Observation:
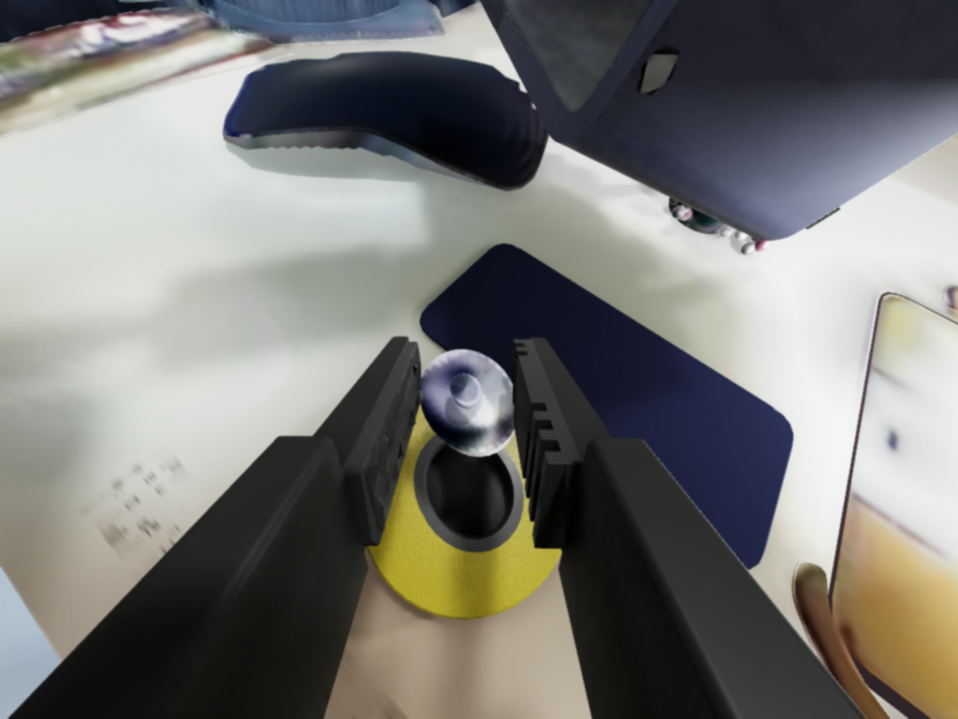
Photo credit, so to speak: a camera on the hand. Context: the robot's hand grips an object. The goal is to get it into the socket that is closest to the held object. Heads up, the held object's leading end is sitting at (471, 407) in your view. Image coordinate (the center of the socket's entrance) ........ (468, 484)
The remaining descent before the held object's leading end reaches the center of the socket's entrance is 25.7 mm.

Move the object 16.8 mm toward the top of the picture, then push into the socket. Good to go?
Not yet. That move goes the wrong way. Tilt the object's rear end 5° to the right and 7° toward the top of the picture, pivoting on its leading end. Shift the object 16.8 mm toward the bottom of the picture. Then push it straight in.
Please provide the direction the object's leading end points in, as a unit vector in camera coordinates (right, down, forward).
[0.00, 0.32, 0.95]
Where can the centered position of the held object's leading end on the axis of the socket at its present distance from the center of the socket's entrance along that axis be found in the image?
(474, 479)
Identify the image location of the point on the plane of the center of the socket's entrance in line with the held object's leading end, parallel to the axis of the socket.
(466, 429)
